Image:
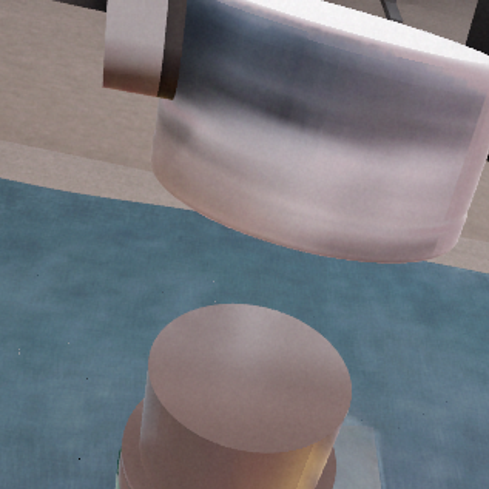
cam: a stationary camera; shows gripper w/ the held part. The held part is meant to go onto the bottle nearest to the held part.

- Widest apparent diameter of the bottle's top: 208 px
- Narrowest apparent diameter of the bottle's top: 143 px
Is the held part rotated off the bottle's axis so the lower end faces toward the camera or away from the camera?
Toward
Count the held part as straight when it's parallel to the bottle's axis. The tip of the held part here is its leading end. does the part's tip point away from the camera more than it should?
no
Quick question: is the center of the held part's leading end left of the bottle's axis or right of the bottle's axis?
Right
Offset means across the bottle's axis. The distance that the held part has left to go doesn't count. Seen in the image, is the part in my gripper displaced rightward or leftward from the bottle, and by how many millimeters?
Rightward, 0.8 mm
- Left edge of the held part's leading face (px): (155, 154)
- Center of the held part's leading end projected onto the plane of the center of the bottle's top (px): (261, 361)
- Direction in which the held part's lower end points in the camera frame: [-0.24, 0.82, 0.51]
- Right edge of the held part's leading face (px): (456, 234)
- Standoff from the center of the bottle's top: 29.9 mm
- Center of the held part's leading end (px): (308, 195)
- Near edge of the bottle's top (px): (231, 447)
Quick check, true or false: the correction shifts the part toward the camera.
True
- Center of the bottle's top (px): (253, 370)
